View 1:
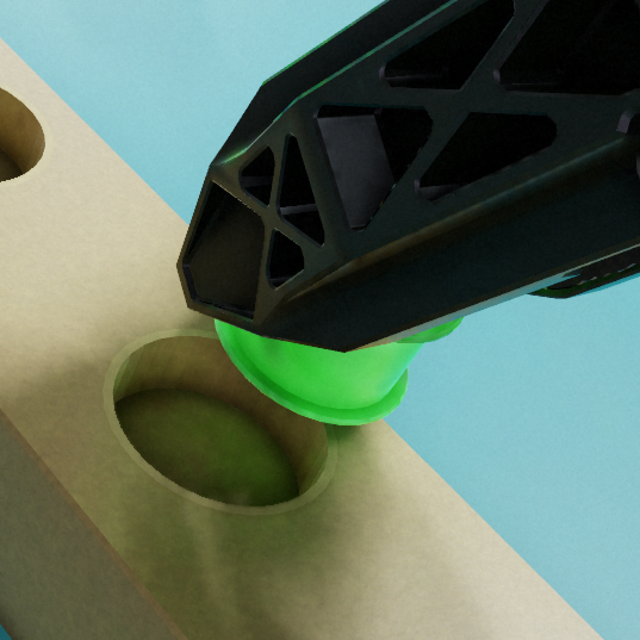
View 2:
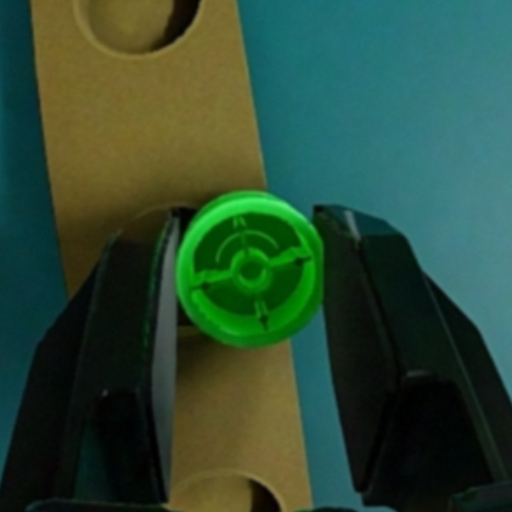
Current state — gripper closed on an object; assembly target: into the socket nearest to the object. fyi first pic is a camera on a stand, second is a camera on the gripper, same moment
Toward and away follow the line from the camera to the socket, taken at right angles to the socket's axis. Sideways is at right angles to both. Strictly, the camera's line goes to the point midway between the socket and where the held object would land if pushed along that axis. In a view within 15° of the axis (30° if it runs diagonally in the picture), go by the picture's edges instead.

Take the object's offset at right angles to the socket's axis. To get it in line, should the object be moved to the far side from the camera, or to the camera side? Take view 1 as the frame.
To the camera side, 13.5 mm.
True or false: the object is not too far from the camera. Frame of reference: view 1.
False
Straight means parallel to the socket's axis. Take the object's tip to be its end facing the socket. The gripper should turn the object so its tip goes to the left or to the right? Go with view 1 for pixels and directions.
So the tip goes to the right.
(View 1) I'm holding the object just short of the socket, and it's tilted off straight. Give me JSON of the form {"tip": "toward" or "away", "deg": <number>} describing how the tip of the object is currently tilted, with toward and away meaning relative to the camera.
{"tip": "away", "deg": 2}
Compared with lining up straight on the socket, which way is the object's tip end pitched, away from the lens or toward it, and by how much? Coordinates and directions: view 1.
Away from the lens, 2°
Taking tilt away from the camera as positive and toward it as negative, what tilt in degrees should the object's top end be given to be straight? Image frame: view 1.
+2°
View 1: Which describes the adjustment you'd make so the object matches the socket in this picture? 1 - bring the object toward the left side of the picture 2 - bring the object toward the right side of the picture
1
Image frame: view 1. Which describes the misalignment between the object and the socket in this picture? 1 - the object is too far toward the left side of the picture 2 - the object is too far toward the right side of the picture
2
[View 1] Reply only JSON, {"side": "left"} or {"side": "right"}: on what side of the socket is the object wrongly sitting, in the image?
{"side": "right"}
